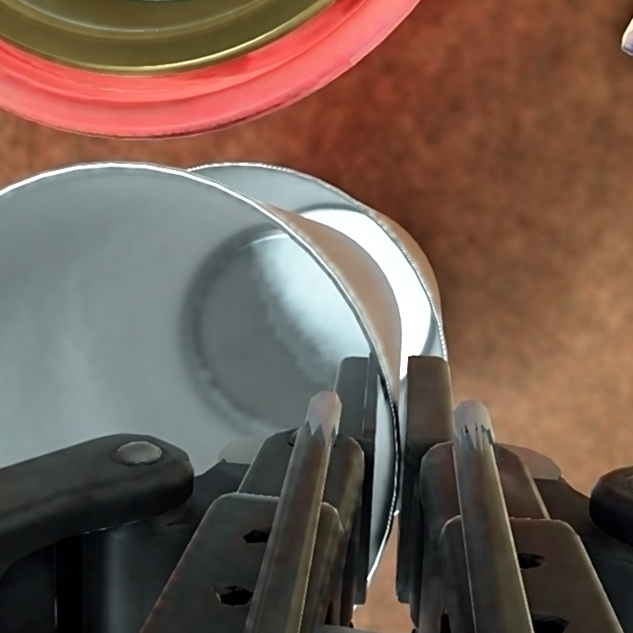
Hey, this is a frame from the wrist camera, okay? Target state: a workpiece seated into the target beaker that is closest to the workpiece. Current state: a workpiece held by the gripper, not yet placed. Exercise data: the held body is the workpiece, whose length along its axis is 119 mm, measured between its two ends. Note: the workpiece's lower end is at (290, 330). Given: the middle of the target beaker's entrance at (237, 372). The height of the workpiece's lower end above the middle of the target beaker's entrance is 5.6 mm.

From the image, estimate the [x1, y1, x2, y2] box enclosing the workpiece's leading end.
[186, 222, 398, 437]
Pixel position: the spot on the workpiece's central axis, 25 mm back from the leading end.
(268, 345)
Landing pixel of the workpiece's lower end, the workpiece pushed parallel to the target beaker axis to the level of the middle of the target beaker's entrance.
(295, 327)
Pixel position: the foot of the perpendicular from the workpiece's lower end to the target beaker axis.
(231, 377)
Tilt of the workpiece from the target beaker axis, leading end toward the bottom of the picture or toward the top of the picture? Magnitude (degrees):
1 degree down
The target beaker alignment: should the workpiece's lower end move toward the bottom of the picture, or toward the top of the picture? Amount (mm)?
13 mm down
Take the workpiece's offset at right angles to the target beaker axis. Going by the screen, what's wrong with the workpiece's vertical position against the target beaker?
It's high
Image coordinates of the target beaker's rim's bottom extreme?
(239, 572)
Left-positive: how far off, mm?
-16 mm
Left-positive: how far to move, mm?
16 mm
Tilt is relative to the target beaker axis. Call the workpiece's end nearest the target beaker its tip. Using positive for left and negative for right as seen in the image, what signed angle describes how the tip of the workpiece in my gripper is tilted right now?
2°
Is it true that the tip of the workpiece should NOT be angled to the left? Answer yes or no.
yes
